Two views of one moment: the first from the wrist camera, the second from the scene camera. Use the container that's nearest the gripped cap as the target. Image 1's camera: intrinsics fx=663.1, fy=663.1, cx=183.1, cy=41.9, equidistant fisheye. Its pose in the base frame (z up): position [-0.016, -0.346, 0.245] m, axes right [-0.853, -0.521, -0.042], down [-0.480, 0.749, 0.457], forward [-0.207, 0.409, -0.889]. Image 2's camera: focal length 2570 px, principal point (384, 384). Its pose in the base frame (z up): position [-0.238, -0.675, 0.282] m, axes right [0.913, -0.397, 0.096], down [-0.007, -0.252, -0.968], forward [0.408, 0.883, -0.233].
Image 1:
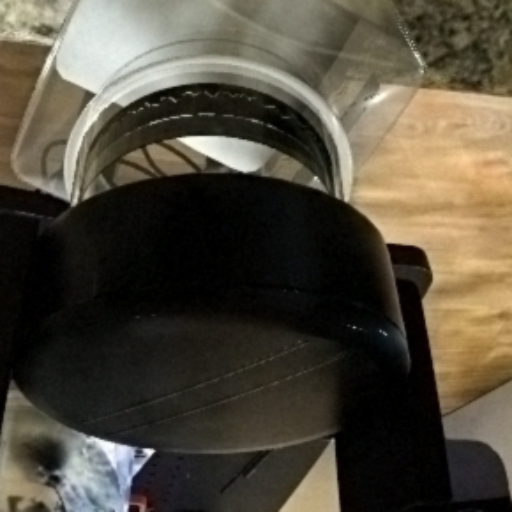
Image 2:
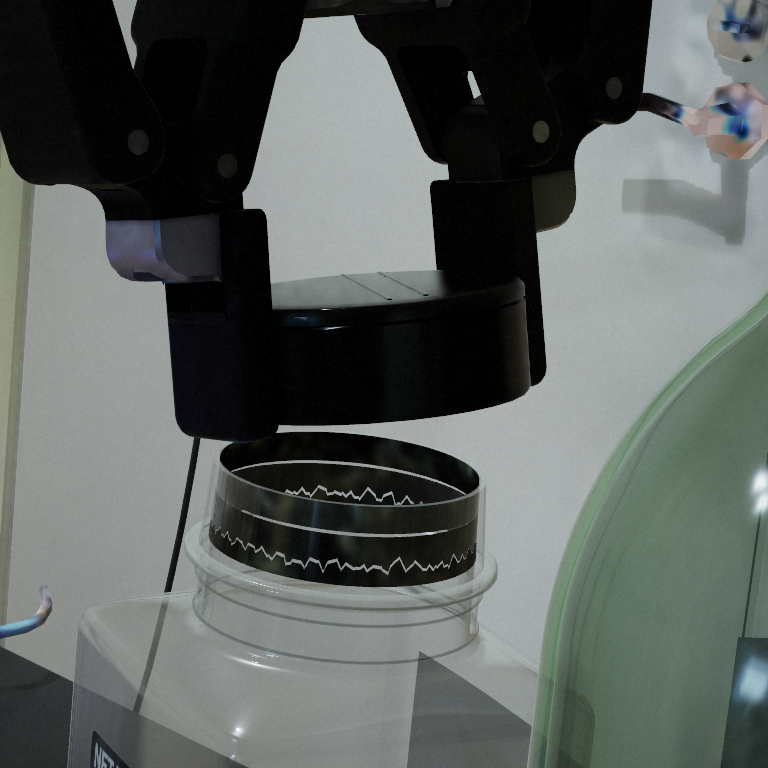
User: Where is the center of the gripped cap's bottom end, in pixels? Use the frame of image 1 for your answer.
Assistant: (210, 285)
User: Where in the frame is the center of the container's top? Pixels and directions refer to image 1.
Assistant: (207, 243)
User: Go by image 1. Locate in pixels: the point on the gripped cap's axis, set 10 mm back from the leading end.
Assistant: (210, 342)
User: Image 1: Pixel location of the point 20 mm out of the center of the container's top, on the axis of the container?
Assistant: (205, 334)
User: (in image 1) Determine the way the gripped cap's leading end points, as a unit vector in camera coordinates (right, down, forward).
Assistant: [0.02, -0.61, 0.79]
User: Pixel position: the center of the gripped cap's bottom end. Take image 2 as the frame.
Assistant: (373, 398)
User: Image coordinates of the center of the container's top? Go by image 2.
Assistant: (350, 466)
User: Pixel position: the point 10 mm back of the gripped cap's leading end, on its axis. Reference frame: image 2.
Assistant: (369, 341)
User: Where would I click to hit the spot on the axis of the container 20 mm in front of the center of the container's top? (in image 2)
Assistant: (360, 356)
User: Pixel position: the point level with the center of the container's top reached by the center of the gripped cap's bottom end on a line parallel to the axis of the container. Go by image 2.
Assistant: (366, 472)
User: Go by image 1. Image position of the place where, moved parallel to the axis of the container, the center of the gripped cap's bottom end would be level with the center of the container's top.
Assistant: (211, 226)
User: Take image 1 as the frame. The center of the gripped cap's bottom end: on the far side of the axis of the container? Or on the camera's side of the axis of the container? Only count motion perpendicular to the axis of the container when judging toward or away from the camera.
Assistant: Camera's side
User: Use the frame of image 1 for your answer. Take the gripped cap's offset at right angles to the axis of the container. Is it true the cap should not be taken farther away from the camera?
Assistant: No
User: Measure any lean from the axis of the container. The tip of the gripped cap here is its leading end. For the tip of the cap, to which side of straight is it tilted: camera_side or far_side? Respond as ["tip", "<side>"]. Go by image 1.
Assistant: ["tip", "camera_side"]
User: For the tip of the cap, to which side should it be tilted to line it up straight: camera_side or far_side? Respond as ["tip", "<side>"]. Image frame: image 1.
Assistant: ["tip", "far_side"]
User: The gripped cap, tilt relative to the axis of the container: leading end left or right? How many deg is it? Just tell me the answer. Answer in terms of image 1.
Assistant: 1° left
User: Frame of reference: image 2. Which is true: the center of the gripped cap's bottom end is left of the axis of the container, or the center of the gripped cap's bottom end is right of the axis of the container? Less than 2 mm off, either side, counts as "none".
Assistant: Right
